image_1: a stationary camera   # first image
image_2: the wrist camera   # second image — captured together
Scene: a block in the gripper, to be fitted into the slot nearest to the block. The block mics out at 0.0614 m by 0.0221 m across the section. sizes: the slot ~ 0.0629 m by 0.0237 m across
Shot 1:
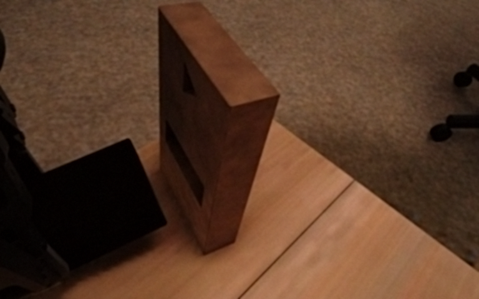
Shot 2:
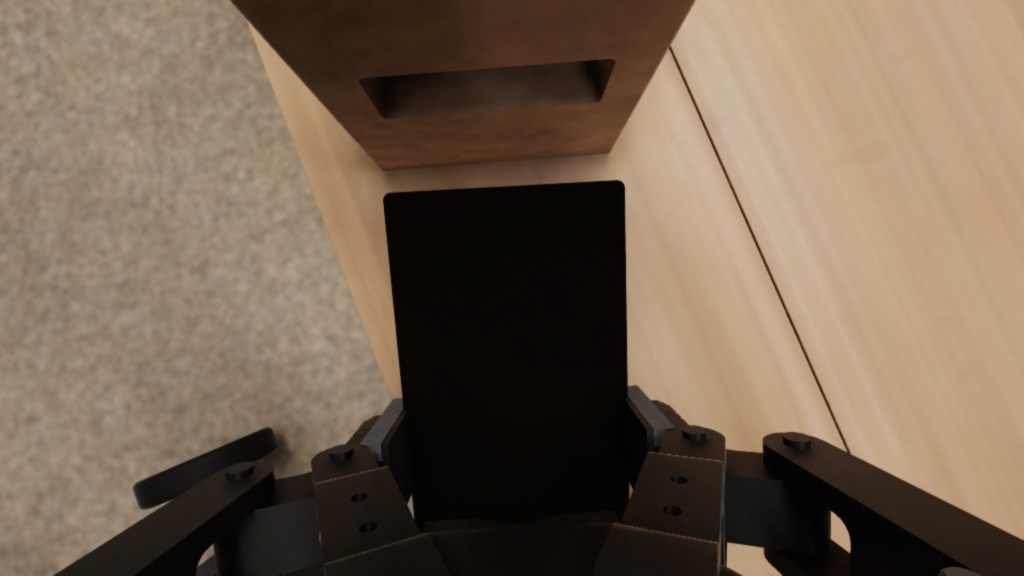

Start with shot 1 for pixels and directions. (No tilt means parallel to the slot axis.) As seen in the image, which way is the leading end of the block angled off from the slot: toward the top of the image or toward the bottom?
top

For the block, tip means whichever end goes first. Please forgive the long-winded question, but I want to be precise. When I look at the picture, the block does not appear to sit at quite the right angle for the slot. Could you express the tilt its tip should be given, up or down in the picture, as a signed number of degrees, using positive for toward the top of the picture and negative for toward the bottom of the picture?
-7°

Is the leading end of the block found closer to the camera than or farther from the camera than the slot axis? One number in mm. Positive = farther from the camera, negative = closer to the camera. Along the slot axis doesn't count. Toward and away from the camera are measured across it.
2.8

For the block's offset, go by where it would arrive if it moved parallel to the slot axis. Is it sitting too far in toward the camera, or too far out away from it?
Too far out away from it

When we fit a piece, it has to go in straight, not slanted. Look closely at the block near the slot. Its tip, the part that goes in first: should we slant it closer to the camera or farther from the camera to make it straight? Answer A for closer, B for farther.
B

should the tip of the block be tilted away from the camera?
yes

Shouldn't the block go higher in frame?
Yes

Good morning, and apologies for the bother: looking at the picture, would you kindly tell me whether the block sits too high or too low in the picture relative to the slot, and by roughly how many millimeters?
Too low, by 4.2 mm
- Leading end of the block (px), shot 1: (148, 179)
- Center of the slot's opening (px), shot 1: (182, 161)
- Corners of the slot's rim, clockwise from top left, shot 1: (165, 118), (204, 187), (201, 208), (165, 141)
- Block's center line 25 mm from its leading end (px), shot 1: (110, 195)
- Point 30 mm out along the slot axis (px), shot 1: (138, 175)
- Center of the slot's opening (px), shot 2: (489, 91)
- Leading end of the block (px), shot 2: (503, 187)
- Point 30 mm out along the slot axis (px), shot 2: (497, 202)
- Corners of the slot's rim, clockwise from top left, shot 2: (356, 78), (617, 58), (600, 102), (383, 119)
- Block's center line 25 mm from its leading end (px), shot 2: (508, 278)
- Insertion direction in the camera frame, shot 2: [-0.08, -0.99, 0.07]
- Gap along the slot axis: 24.7 mm
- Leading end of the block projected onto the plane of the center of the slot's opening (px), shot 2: (496, 99)
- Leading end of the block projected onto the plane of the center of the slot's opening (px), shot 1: (183, 168)

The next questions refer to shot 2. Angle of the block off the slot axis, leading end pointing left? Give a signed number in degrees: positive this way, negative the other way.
-1

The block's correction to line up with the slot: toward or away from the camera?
Toward

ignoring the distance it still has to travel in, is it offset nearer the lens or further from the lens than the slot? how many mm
further from the lens, 4.7 mm
